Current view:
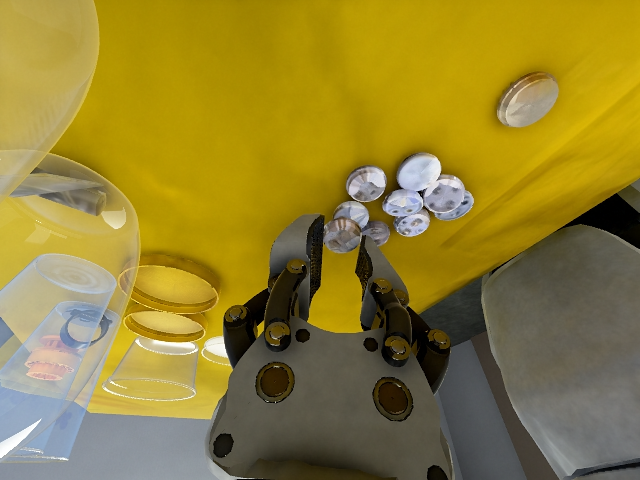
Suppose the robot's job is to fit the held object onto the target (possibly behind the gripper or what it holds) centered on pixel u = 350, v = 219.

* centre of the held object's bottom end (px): [341, 233]
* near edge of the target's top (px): [349, 205]
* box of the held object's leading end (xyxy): [321, 217, 361, 248]
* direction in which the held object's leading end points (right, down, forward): [-0.01, -0.63, 0.78]
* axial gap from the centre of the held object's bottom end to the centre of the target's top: 18.0 mm
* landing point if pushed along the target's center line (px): [339, 214]
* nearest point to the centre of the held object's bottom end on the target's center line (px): [353, 238]
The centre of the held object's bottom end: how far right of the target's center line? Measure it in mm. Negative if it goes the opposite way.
-7.4
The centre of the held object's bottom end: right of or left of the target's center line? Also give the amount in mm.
left, 7.4 mm
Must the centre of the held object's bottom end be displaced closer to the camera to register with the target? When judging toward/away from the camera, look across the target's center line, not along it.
no
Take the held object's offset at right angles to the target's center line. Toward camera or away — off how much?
6.0 mm toward the camera.
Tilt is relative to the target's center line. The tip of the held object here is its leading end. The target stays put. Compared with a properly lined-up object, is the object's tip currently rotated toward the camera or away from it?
The tip is rotated 9° away from the camera.
